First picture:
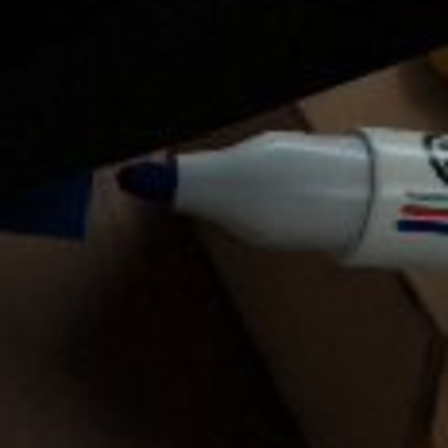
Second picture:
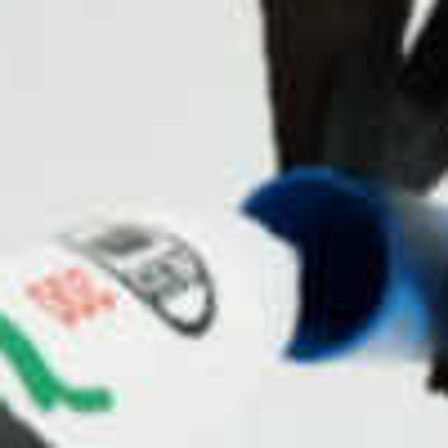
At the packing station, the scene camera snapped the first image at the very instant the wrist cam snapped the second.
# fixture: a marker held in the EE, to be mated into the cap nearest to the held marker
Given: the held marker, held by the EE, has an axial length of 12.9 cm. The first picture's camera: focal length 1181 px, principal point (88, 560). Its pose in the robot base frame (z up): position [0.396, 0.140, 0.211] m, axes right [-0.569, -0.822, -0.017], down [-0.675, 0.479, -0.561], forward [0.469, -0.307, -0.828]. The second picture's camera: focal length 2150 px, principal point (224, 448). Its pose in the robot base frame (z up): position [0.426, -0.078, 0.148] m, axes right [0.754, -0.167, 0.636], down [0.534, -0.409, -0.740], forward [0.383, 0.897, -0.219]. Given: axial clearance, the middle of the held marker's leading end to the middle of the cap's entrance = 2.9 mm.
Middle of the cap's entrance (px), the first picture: (91, 170)
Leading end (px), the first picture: (115, 177)
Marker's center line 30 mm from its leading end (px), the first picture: (366, 198)
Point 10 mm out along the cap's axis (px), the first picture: (179, 178)
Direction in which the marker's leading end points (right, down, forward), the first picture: [-0.98, -0.02, -0.19]
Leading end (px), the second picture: (287, 258)
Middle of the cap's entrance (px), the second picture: (308, 265)
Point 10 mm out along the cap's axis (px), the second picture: (260, 257)
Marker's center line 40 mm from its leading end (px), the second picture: (82, 360)
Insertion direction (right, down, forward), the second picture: [0.39, -0.02, 0.92]
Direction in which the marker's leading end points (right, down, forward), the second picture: [0.34, -0.23, 0.91]
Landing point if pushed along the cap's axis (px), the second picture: (300, 260)
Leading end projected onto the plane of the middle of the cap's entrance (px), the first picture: (90, 175)

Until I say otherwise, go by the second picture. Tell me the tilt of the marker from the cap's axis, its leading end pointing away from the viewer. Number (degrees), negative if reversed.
+5.0

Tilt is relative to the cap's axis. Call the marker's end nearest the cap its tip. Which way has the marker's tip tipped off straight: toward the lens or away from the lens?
Away from the lens, by 5.0°.

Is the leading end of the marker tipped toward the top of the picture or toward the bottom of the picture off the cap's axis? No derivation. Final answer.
Up
